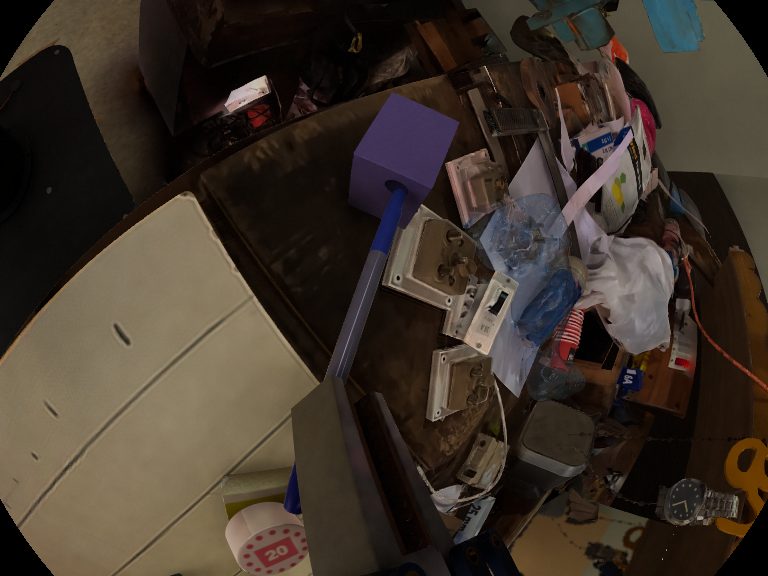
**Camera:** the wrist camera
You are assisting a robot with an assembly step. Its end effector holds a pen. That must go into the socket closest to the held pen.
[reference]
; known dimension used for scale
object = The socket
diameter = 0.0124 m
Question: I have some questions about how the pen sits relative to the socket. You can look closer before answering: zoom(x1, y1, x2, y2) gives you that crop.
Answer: zoom(350, 140, 450, 240)
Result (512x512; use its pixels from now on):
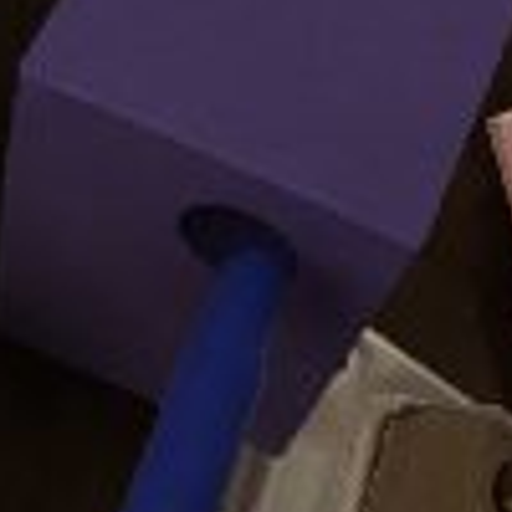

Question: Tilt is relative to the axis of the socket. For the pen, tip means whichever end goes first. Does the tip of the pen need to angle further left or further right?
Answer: Further right

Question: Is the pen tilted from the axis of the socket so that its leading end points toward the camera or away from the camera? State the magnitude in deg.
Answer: 12 degrees away

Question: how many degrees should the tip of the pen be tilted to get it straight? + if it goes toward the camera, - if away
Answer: +12°

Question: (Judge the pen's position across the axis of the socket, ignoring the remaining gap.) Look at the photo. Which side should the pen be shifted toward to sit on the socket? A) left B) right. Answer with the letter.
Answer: A

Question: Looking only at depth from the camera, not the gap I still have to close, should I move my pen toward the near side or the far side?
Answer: Toward the far side.
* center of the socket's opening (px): (238, 245)
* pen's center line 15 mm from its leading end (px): (216, 385)
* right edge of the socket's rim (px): (298, 273)
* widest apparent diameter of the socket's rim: 130 px
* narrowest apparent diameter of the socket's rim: 65 px
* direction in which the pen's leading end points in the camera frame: [0.28, -0.87, 0.40]
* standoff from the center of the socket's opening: 3 mm
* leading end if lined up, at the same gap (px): (225, 271)
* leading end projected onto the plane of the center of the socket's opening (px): (271, 240)
